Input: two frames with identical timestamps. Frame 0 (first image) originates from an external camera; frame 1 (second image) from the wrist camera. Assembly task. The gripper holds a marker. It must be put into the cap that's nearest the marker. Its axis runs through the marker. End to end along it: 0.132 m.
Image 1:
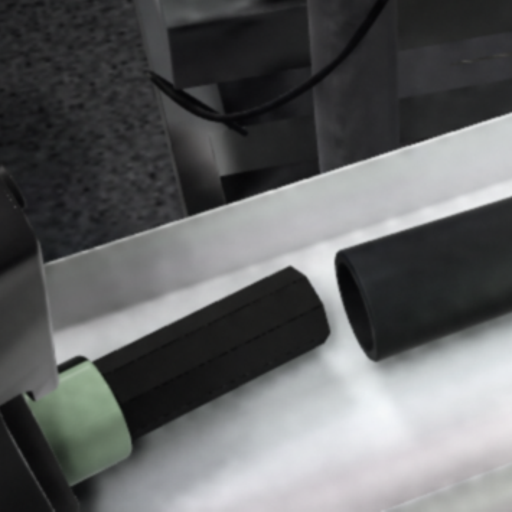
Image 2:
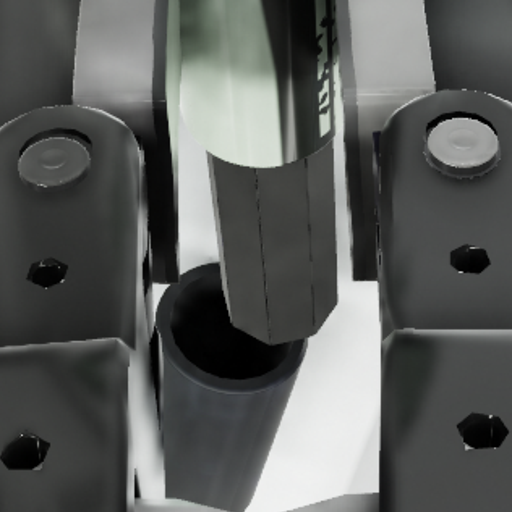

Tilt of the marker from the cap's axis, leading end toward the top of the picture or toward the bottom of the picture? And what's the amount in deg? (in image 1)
up, 7°
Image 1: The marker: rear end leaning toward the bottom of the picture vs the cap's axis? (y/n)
yes
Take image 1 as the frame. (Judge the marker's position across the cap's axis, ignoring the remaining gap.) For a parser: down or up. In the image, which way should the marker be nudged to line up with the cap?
down
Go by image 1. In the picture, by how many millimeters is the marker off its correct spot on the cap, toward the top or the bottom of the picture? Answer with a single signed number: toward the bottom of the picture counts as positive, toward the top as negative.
-2.9 mm
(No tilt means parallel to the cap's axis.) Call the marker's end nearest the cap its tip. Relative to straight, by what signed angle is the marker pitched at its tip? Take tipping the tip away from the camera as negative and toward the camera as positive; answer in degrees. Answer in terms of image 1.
-9°
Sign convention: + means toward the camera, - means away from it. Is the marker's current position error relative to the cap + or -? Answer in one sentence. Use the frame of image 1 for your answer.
The error is -.
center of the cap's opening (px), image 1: (355, 307)
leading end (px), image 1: (307, 304)
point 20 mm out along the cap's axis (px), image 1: (237, 347)
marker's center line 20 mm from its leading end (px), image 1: (199, 358)
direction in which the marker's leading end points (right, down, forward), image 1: [0.82, -0.41, 0.40]
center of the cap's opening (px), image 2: (232, 324)
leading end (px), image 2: (280, 295)
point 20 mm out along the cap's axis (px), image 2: (258, 230)
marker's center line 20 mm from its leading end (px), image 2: (272, 196)
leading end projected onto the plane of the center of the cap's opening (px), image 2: (271, 324)
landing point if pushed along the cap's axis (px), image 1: (345, 291)
